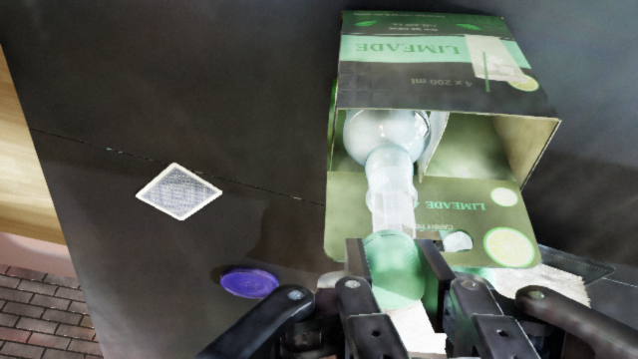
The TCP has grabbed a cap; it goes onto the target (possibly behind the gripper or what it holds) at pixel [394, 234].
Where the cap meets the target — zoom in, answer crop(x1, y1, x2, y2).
crop(320, 200, 450, 330)
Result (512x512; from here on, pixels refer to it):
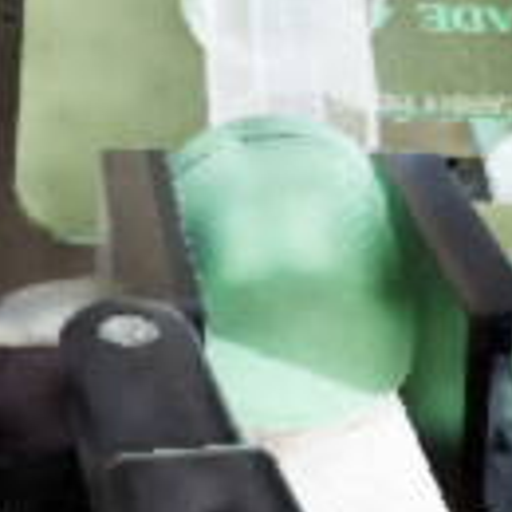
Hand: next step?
Tilt the cap's back end 6° left and 13° away from the camera, pivoting on its leading end. Shift the cap 3.9 mm right. Then guide it straight on.
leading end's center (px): x=264, y=195
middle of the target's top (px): x=293, y=133
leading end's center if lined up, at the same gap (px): x=299, y=194
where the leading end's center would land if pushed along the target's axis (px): x=259, y=134
